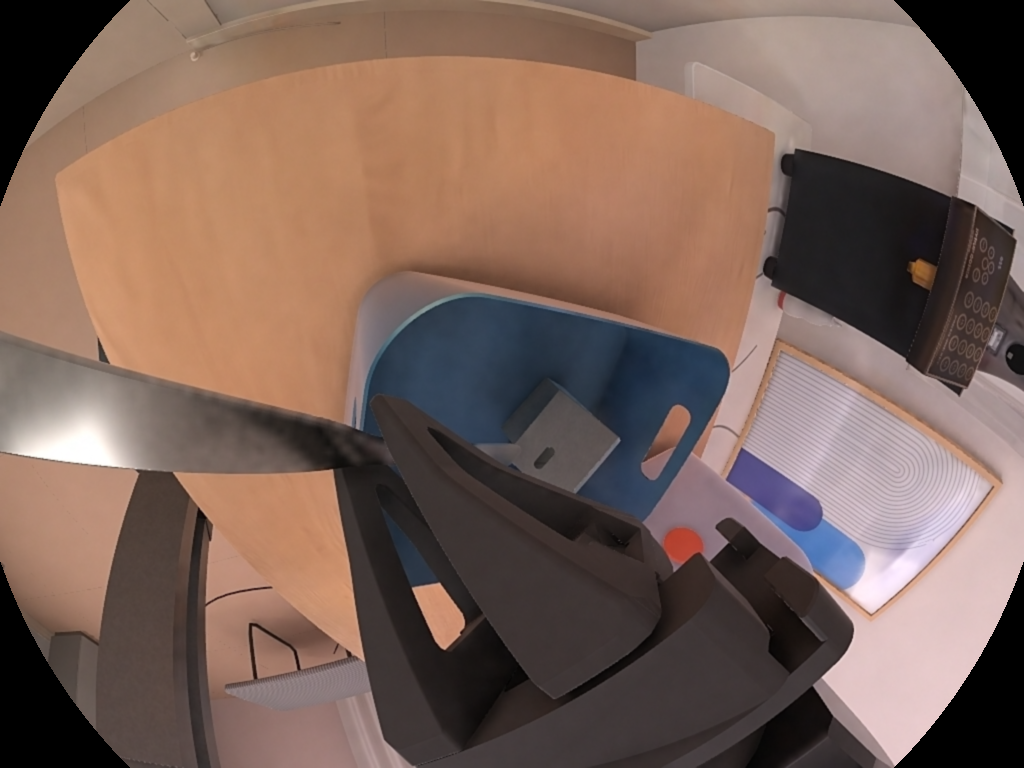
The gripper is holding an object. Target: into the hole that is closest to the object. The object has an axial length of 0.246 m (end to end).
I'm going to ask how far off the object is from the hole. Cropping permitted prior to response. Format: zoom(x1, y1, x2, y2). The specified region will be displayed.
zoom(460, 400, 570, 510)
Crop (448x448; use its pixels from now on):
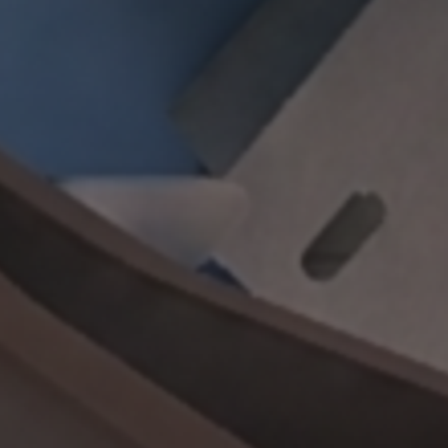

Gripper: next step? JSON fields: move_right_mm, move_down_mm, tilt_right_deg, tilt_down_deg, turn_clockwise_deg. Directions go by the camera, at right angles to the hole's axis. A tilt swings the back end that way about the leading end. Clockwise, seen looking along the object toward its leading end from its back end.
{"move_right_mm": 8.3, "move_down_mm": 0.7, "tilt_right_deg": 1, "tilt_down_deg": -1, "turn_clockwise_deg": 0}

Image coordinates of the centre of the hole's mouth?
[343, 236]

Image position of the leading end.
[222, 228]

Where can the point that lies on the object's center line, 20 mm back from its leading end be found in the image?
[169, 228]

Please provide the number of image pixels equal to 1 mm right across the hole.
6.5

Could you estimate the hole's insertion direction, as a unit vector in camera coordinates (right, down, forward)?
[0.30, 0.20, 0.93]

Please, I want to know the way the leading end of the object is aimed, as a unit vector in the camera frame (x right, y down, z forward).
[0.32, 0.19, 0.93]

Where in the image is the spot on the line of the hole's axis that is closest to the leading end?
[284, 233]

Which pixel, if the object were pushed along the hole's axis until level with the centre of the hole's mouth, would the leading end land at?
[289, 232]

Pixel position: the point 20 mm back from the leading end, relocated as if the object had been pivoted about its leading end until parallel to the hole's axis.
[172, 226]

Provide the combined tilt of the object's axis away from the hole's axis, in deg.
1 degree
